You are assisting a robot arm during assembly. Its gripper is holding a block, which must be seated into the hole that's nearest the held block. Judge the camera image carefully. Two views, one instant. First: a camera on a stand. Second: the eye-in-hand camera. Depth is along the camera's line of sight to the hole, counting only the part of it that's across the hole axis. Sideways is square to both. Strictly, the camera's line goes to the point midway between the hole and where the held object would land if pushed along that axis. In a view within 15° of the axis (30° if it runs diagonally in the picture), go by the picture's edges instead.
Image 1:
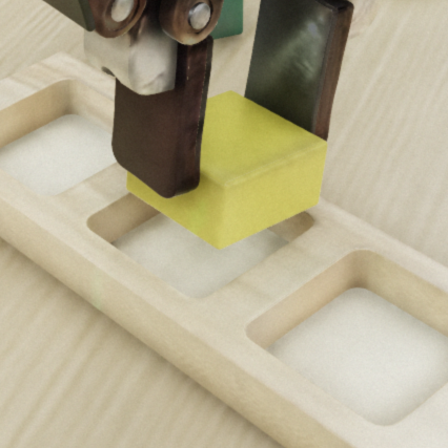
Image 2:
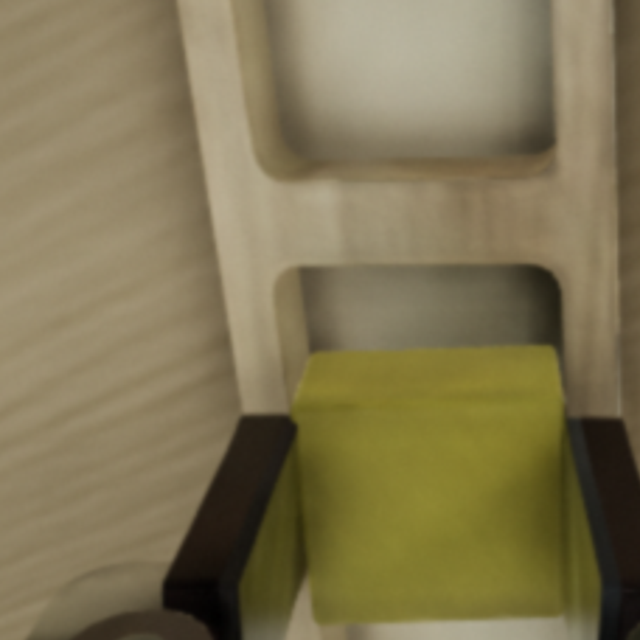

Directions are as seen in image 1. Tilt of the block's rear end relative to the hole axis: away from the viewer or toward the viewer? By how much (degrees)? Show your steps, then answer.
If it were straight, the block would be seen about 52° from end-on
It's seen about 58° from end-on
Its rear end leans 58 - 52 = 6° away from the viewer, so its leading end points toward the viewer
Answer: away, 6°
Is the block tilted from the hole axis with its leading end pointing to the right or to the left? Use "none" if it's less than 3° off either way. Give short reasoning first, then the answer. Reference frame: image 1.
Leading end at [221, 197]
10 mm back along its center line: [225, 159]
If it were straight, that would be at [221, 162]
The difference has a component of 4.2 px to the right
At about 4.55 px/mm, that's 4.2 / 4.55 = 0.9 mm
Its rear end leans asin(0.9 / 10) = 5° that way, so its leading end points to the left
Answer: left
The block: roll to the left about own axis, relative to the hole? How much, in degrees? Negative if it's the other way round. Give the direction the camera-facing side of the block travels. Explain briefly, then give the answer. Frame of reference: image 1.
Across its leading end, its midline runs from [175, 169] to [271, 228]
Matched to the hole, that would run from [174, 169] to [272, 228]
So it's rolled about 1° to the left
Answer: 1
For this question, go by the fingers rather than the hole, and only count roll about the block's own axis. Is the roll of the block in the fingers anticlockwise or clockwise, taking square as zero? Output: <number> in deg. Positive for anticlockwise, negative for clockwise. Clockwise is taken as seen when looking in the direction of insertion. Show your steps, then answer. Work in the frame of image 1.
Across its leading end, its midline runs from [175, 169] to [271, 228]
Square in the fingers, that would run from [178, 168] to [268, 229]
So it's rolled about 3° anticlockwise
Answer: 3
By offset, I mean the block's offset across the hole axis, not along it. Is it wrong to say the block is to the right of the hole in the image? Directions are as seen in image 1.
No
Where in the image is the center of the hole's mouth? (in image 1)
[199, 221]
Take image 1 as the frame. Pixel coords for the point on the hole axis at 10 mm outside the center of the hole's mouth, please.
[198, 186]
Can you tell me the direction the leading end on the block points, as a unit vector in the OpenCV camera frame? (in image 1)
[-0.06, 0.83, 0.56]
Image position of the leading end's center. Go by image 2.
[438, 452]
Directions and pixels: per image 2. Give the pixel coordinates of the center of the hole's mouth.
[424, 398]
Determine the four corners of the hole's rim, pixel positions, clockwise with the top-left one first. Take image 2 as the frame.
[269, 266], [561, 264], [570, 522], [304, 515]
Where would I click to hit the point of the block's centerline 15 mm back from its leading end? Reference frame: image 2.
[433, 511]
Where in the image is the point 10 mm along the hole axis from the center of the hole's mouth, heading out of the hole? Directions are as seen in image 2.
[410, 432]
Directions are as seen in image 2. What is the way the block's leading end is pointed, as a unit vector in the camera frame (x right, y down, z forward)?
[-0.02, -0.36, 0.93]
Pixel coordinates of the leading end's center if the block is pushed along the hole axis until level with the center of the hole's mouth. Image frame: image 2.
[447, 425]
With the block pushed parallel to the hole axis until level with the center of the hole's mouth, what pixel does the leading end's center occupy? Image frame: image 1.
[221, 223]
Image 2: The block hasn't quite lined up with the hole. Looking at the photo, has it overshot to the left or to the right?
It has overshot to the right.
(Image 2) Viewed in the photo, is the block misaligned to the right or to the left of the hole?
Right
